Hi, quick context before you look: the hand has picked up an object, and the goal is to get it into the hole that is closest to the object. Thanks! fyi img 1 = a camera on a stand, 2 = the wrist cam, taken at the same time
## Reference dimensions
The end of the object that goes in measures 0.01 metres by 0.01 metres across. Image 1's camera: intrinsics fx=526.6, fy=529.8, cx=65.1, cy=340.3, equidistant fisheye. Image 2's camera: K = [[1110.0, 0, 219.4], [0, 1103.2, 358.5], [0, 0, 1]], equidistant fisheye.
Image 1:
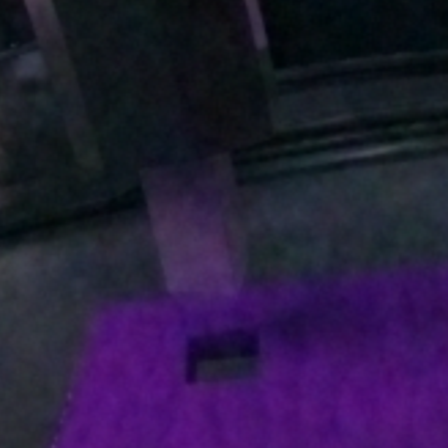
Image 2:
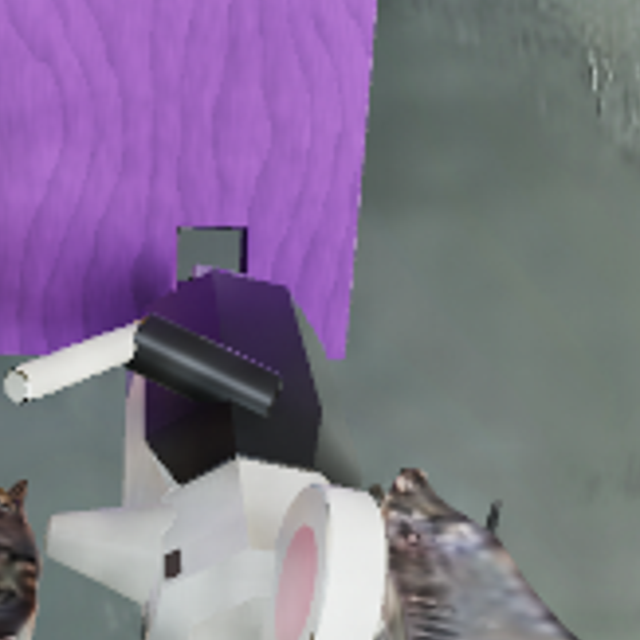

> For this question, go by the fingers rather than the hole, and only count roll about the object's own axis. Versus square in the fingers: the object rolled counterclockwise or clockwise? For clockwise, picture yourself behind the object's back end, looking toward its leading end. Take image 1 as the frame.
Clockwise

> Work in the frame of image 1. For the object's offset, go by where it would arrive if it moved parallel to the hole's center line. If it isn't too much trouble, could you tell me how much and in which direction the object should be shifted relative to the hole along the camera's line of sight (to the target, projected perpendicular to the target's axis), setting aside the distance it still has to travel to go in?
2 mm toward the camera

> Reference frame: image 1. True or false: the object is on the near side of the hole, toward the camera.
False

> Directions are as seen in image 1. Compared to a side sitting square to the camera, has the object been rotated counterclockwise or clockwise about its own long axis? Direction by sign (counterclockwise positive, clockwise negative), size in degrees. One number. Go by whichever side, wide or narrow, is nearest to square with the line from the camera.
-19

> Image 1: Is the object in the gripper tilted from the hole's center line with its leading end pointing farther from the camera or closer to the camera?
Closer

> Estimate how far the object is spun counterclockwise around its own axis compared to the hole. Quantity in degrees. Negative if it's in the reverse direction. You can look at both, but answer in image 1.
-12

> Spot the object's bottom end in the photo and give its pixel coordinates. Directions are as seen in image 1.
(214, 298)

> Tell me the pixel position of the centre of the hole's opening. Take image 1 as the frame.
(224, 352)

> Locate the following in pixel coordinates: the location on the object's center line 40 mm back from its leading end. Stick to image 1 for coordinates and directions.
(149, 20)

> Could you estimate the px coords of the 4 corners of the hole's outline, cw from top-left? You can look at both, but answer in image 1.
(190, 334), (259, 326), (263, 374), (185, 381)

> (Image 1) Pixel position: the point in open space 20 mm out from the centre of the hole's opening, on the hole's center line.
(202, 237)

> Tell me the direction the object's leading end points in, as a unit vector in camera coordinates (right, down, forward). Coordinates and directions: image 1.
[0.29, 0.82, 0.49]

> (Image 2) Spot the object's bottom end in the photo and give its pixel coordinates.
(215, 288)

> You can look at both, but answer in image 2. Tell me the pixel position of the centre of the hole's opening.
(210, 261)

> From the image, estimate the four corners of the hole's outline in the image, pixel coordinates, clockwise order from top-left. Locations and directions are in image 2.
(177, 227), (247, 229), (243, 294), (174, 292)

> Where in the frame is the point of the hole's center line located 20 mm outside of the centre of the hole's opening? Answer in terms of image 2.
(218, 304)

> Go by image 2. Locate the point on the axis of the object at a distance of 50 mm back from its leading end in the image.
(238, 458)

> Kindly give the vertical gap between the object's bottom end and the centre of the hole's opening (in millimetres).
9 mm

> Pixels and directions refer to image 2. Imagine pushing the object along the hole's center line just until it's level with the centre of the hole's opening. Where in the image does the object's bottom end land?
(211, 269)

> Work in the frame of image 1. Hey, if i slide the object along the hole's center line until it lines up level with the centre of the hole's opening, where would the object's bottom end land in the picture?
(223, 347)
